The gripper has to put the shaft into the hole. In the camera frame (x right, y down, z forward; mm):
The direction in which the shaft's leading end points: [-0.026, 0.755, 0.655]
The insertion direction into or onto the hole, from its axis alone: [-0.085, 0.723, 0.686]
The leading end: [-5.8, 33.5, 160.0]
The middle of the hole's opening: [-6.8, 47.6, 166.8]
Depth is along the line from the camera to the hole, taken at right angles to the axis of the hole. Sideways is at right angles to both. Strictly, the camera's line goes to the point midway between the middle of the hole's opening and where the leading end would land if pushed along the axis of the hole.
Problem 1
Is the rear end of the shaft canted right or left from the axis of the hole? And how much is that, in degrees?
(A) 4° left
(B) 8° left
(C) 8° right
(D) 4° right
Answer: A
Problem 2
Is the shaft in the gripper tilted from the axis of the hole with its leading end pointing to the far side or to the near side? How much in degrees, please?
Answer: near side, 2°
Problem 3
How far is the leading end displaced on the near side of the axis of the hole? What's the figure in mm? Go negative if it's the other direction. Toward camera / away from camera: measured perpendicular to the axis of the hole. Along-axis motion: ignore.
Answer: -4.7
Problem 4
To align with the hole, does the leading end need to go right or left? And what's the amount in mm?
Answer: right, 0.5 mm
